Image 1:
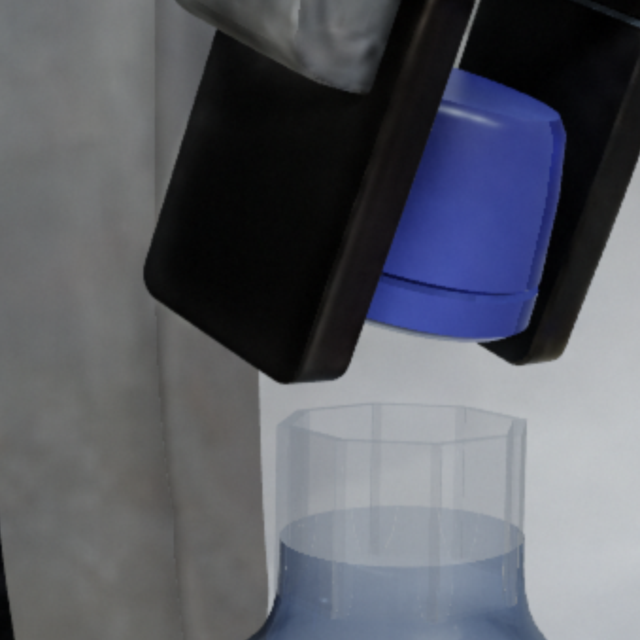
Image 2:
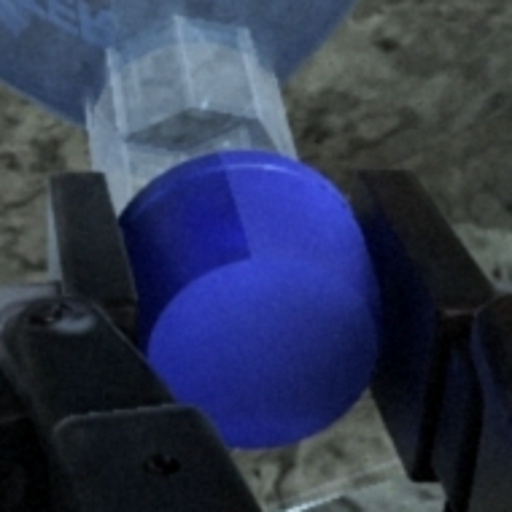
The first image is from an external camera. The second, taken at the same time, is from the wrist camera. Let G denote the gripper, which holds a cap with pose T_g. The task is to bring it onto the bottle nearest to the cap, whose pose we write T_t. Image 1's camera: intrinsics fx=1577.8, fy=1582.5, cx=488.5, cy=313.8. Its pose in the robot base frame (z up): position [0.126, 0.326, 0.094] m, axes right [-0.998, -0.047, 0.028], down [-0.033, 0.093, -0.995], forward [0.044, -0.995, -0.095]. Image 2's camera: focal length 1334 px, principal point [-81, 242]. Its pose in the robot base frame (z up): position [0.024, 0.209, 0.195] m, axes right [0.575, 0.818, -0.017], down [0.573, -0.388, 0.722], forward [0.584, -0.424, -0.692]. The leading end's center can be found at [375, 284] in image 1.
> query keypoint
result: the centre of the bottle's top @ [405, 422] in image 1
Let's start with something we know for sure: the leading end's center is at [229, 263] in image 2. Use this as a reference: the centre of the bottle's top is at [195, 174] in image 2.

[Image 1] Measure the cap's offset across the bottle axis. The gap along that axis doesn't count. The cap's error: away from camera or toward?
Toward the camera.

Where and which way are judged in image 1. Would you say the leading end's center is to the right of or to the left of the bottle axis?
left

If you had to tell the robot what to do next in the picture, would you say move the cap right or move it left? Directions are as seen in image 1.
I'd say move it right.

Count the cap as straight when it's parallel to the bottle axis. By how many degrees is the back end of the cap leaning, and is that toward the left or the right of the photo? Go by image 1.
15°, toward the right.

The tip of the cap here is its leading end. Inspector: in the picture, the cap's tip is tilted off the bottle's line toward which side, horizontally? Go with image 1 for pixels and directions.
Left

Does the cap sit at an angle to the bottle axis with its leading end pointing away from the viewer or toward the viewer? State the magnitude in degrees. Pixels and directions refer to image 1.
away, 11°

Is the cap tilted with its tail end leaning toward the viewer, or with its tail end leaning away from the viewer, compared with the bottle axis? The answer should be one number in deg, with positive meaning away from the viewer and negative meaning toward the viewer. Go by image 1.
-11
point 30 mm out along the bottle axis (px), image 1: [412, 125]
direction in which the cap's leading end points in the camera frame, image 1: [-0.29, 0.92, 0.26]
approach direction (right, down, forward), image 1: [-0.03, 1.00, 0.09]
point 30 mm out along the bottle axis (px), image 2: [228, 353]
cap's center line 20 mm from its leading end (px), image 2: [258, 349]
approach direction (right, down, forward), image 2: [0.02, -0.72, 0.69]
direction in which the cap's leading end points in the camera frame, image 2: [0.05, -0.47, 0.88]
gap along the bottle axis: 14.0 mm
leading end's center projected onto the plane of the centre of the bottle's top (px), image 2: [214, 185]
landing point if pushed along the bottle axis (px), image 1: [372, 422]
